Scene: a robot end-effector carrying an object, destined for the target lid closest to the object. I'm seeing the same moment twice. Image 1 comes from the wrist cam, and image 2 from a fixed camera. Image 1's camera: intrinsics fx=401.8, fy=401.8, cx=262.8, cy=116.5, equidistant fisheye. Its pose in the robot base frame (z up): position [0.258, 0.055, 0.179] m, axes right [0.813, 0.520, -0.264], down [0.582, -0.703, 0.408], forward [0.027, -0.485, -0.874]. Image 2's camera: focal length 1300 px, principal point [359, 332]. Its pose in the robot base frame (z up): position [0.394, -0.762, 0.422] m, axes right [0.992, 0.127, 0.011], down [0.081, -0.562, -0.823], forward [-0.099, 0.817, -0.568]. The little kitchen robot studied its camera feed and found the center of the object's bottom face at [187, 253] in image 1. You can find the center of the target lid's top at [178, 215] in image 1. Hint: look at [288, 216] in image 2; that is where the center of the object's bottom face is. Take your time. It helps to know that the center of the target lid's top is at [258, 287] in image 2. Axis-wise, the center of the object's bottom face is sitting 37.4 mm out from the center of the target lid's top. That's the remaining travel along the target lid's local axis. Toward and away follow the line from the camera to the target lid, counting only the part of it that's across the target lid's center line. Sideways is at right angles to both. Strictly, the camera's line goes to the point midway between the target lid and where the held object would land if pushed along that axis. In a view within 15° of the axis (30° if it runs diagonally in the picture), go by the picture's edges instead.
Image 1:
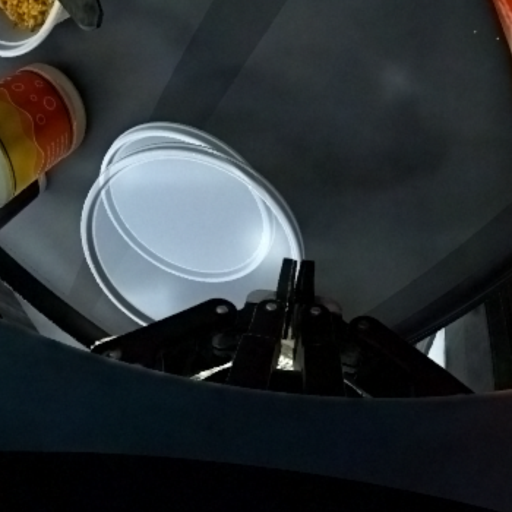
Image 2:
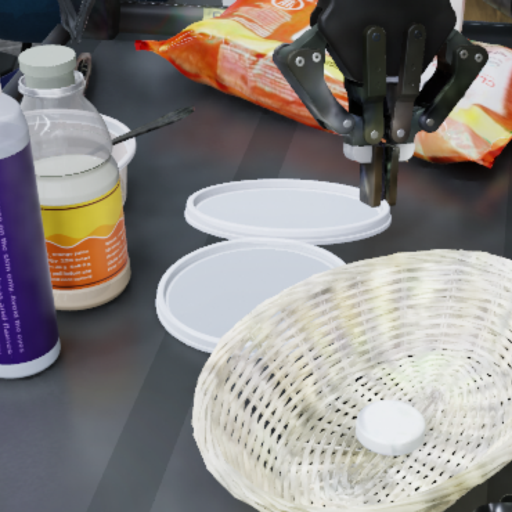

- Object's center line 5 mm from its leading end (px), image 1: [184, 258]
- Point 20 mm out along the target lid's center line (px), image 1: [163, 235]
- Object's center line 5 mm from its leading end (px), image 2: [288, 207]
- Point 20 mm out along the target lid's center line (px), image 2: [256, 258]
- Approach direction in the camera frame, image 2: [-0.01, 0.82, 0.57]
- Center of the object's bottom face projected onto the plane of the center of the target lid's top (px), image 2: [289, 270]
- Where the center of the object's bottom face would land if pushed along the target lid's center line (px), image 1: [213, 211]
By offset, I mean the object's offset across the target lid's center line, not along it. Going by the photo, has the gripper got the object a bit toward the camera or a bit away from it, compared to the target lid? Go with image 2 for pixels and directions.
A bit away from the camera, 17.4 mm.
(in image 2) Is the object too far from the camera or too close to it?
Too far from the camera, by 17.4 mm.
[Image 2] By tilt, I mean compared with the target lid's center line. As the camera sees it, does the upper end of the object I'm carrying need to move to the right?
No
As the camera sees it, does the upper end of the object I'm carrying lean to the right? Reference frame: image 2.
Yes
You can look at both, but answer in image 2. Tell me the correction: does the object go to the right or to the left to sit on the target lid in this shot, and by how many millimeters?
To the left, 19.1 millimeters
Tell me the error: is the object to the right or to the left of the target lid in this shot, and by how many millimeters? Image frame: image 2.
To the right, 19.1 millimeters
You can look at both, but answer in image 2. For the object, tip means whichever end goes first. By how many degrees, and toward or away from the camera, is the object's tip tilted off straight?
14 degrees, toward the camera.
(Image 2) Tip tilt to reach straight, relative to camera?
14° away from the camera.
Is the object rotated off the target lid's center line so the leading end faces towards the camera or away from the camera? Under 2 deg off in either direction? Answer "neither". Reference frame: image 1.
Away
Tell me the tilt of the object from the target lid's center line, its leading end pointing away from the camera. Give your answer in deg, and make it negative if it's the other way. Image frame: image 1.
15
